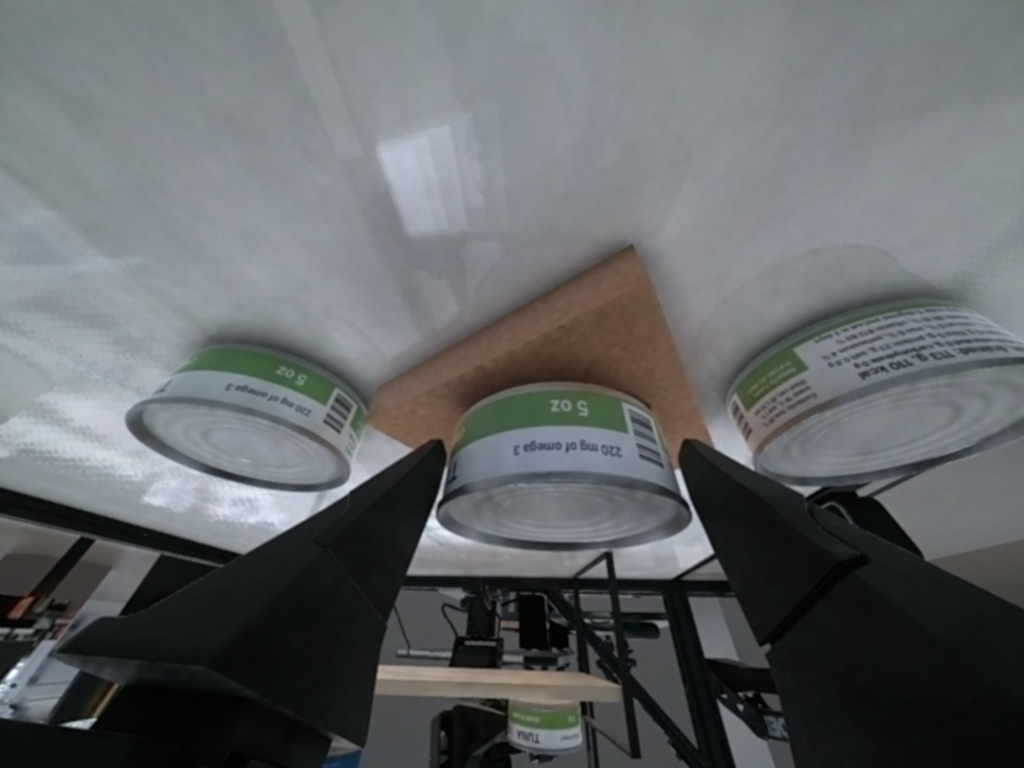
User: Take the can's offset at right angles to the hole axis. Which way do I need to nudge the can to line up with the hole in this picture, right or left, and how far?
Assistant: Right, 5.2 mm

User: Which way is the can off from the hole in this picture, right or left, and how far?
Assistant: Left, 5.2 mm

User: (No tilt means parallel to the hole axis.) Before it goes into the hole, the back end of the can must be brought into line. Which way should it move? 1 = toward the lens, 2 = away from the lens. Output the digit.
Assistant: 1

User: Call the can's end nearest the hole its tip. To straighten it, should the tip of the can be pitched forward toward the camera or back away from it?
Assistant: The tip should be pitched back away from the camera.

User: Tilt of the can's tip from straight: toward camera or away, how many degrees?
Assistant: Toward, 2°

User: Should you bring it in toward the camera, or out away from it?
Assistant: Out away from it

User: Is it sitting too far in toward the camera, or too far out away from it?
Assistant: Too far in toward the camera

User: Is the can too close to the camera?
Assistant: Yes.
